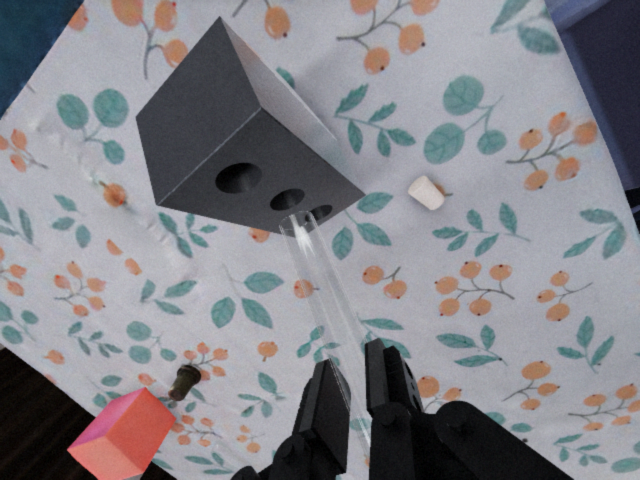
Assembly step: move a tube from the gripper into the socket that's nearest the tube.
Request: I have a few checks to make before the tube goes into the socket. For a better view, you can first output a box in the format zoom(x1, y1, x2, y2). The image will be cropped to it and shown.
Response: zoom(160, 140, 390, 370)
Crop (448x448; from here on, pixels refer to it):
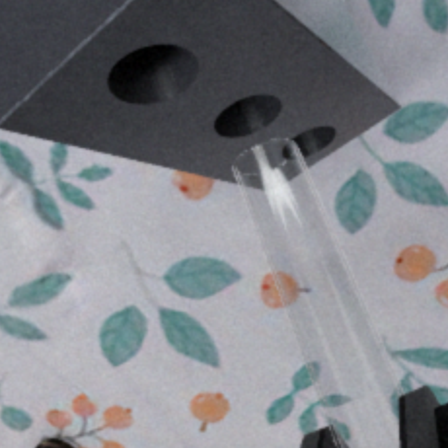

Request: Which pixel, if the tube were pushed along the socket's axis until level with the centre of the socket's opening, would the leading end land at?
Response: [248, 119]

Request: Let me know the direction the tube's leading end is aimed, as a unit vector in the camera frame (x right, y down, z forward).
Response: [-0.37, -0.87, 0.33]

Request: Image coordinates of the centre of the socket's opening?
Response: [248, 117]

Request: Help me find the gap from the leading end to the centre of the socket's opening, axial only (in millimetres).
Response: 13.2 mm

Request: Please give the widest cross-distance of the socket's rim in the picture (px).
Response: 71 px

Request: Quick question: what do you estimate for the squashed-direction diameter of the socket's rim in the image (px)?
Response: 36 px

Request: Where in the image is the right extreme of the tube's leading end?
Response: [297, 144]

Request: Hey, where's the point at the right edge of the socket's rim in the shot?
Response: [281, 103]

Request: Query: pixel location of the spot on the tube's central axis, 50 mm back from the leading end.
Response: [332, 324]

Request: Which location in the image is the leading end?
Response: [265, 157]

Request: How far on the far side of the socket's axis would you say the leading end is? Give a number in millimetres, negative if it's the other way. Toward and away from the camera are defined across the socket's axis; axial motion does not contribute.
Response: 1.5

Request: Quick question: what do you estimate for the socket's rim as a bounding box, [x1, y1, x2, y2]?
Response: [214, 94, 281, 137]

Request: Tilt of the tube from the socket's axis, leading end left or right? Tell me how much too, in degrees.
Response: Right, 1°
